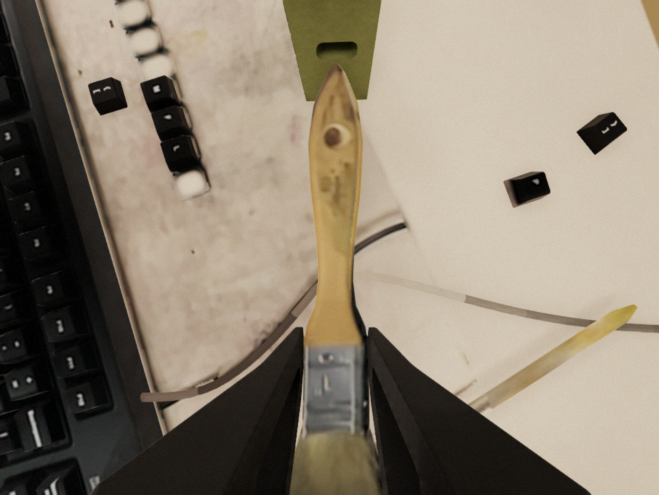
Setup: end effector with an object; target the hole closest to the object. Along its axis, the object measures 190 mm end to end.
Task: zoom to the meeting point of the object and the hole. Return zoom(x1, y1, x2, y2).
zoom(230, 0, 480, 250)
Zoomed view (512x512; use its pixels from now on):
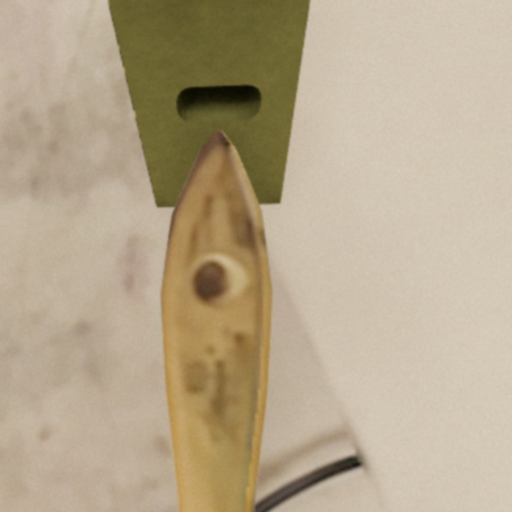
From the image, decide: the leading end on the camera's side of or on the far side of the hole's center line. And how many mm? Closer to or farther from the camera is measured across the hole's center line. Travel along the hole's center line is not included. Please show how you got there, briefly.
Leading end at (217, 136), hole at (218, 104)
Gap along the axis ≈ 11.0 mm
Pushed straight in, it lands at (217, 85)
Its miss has a component of 19.0 px towards the camera
Scale that way ≈ 3.4 px/mm
Offset = 19.0 / 3.4 = 5.6 mm
Final answer: camera's side, 5.6 mm
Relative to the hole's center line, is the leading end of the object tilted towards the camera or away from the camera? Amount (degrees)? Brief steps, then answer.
Leading end at (217, 136)
50 mm back along its center line: (217, 369)
If it were straight, that would be at (218, 373)
The difference has a component of 3.7 px towards the camera
At about 1.29 px/mm, that's 3.7 / 1.29 = 2.9 mm
Its tail end leans asin(2.9 / 50) = 3° that way, so its leading end points away from the camera
Final answer: away, 3°
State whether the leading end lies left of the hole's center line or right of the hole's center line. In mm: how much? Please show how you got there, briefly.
Leading end at (217, 136), hole at (218, 104)
Gap along the axis ≈ 11.0 mm
Pushed straight in, it lands at (217, 85)
Its miss has a component of 1.3 px left
Scale that way ≈ 4.65 px/mm
Offset = 1.3 / 4.65 = 0.3 mm
Final answer: left, 0.3 mm
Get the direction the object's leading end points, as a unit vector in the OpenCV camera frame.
[0.00, -1.00, 0.09]
